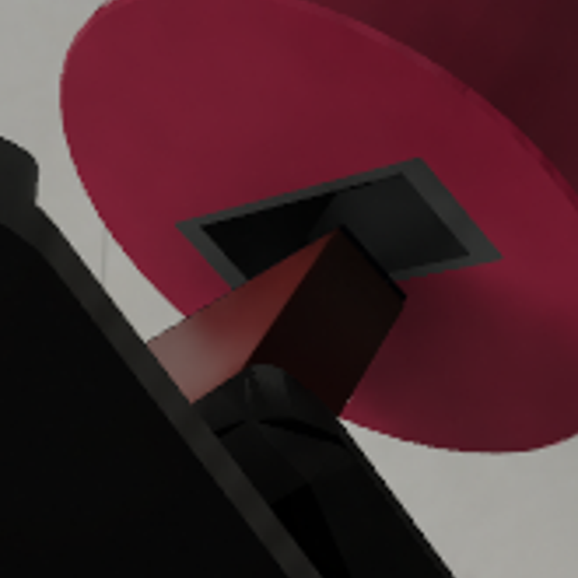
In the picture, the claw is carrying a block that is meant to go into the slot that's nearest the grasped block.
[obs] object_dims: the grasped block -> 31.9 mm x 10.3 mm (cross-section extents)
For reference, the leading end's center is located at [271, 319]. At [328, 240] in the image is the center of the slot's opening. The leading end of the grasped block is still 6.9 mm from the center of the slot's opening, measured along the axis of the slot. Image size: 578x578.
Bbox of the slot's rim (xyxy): [199, 172, 471, 298]
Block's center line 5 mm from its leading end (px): [251, 348]
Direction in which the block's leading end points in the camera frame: [0.38, -0.49, 0.79]
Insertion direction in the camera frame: [0.48, -0.65, 0.59]
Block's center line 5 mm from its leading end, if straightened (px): [247, 355]
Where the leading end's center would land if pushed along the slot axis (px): [304, 270]
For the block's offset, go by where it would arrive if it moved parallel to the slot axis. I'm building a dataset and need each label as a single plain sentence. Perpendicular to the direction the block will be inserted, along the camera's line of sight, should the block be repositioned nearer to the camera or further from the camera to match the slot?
It should be repositioned nearer to the camera.
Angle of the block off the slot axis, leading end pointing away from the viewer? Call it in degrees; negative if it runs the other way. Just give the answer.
16
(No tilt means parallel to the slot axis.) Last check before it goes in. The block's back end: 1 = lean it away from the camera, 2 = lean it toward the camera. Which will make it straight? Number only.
1
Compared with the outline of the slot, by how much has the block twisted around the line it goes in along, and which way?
Anticlockwise, 7°.
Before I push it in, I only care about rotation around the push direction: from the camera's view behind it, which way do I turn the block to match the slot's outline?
Clockwise
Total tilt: 16 deg
